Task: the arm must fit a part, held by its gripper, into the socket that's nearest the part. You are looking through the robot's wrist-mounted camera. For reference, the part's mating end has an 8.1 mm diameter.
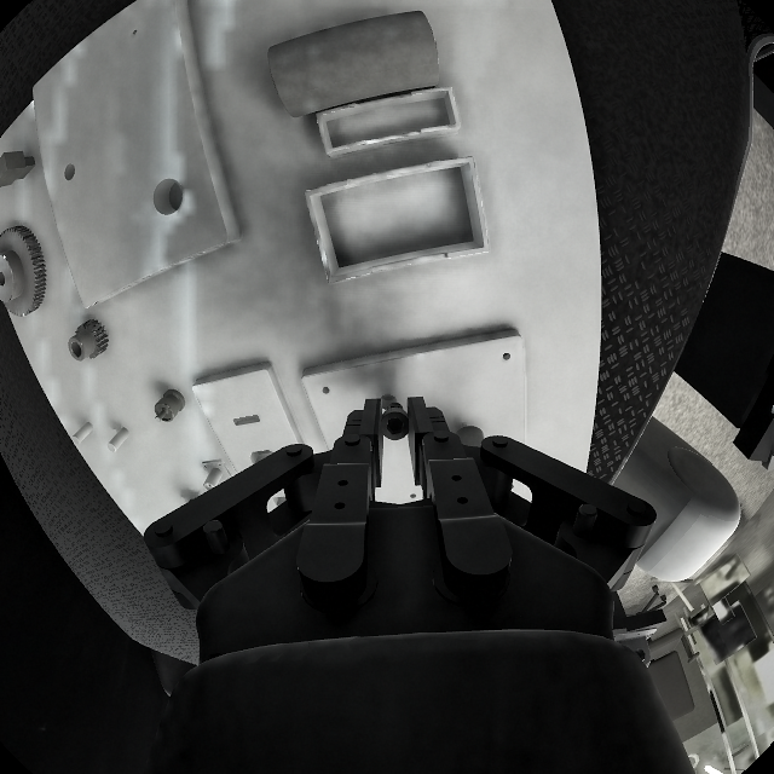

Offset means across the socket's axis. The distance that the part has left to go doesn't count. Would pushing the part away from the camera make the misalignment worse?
Yes
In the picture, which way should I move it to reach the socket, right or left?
left
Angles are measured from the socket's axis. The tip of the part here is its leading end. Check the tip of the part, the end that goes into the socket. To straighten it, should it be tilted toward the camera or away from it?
Toward the camera
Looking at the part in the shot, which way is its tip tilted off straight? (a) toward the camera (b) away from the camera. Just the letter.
b
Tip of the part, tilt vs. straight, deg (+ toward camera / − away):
-19.6°
